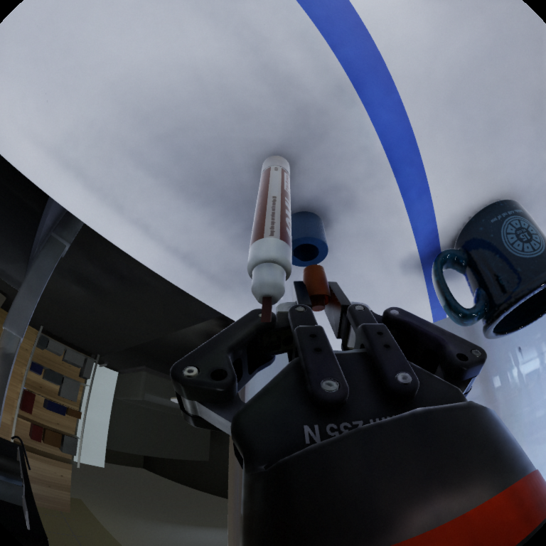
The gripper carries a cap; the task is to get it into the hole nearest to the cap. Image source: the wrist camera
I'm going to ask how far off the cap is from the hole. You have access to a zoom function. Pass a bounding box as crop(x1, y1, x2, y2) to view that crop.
crop(260, 220, 360, 320)
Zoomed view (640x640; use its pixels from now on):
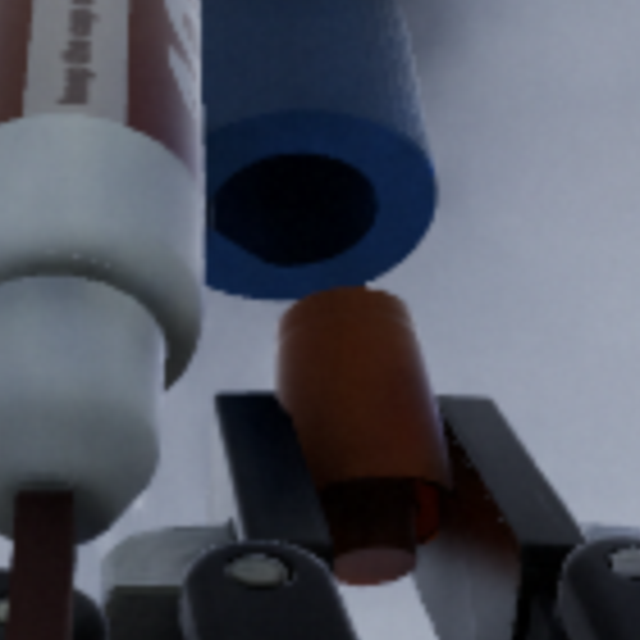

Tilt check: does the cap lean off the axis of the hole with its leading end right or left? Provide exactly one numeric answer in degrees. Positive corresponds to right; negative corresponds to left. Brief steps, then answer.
Leading end at (344, 325)
20 mm back along its center line: (364, 492)
If it were straight, that would be at (362, 484)
The difference has a component of 1.1 px right
At about 10.08 px/mm, that's 1.1 / 10.08 = 0.1 mm
Its tail end leans asin(0.1 / 20) = 0° that way
So: 0

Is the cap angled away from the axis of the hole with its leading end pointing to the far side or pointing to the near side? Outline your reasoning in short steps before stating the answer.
If it were straight, the cap would be seen about 52° from end-on
It's seen about 57° from end-on
Its tail end leans 57 - 52 = 5° to the far side, so its leading end points to the near side
So: near side

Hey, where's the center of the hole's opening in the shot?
(294, 211)

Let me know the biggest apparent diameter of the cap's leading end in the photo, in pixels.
142 px

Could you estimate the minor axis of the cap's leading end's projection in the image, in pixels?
77 px

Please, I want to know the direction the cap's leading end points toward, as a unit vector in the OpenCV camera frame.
[-0.01, -0.84, 0.54]

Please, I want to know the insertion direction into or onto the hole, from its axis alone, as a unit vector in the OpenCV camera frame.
[0.01, -0.79, 0.61]

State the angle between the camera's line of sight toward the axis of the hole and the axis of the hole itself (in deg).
48°

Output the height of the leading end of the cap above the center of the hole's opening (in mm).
17.2 mm

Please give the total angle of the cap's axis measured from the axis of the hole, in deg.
5°

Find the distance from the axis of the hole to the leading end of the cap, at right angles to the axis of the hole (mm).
4.1 mm
